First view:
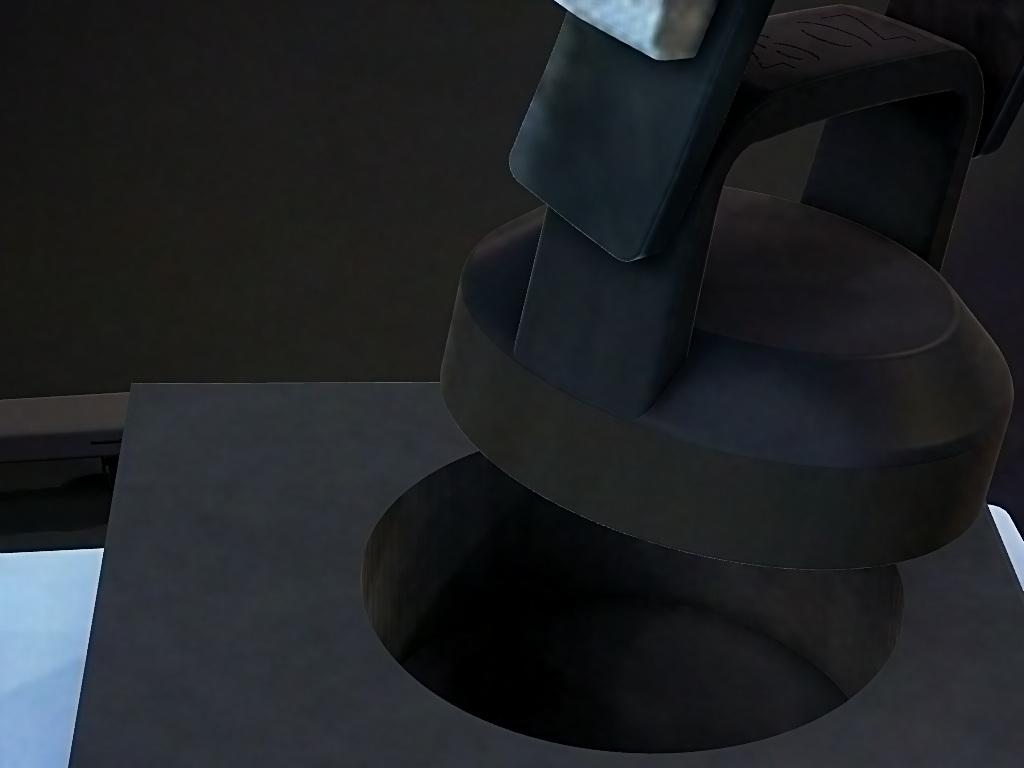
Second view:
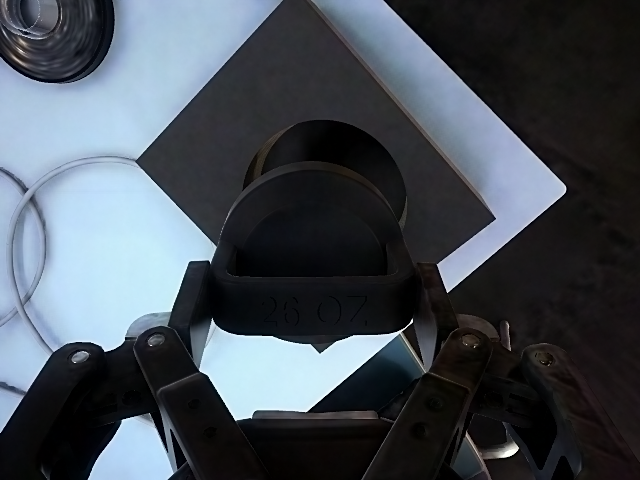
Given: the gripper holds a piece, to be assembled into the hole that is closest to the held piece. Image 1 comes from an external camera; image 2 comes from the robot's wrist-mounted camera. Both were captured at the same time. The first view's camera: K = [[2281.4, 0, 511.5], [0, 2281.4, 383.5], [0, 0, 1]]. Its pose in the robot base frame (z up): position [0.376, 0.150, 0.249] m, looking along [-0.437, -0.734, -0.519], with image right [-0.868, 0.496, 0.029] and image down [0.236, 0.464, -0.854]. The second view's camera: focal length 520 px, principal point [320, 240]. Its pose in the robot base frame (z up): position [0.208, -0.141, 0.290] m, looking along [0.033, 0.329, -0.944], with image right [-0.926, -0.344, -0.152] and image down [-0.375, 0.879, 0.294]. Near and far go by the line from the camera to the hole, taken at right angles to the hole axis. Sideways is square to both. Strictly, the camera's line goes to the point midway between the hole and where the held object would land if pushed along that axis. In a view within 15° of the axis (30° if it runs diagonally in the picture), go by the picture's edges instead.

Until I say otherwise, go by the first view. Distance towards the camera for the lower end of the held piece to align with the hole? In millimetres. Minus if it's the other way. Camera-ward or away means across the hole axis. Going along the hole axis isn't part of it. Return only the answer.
-7
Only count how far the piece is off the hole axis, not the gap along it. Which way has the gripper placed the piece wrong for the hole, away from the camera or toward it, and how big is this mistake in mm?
Toward the camera, 7 mm.
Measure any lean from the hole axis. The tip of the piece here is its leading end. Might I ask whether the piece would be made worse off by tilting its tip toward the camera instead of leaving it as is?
Yes
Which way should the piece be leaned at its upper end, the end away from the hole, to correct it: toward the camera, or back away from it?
Toward the camera
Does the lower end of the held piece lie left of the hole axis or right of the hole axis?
Right
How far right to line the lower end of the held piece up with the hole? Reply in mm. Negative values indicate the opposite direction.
-10
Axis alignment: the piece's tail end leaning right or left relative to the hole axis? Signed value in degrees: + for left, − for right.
-8
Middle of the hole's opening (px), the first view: [631, 575]
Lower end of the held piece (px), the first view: [712, 425]
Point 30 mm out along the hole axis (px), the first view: [643, 402]
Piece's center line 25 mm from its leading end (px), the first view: [753, 259]
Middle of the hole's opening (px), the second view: [322, 205]
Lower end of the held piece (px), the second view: [311, 248]
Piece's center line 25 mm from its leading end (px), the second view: [312, 272]
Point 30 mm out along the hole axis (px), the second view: [312, 221]
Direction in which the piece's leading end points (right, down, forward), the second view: [-0.02, -0.35, 0.94]
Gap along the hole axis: 31 mm
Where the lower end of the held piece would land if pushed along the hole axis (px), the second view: [322, 228]
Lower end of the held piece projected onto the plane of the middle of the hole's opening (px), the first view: [695, 608]
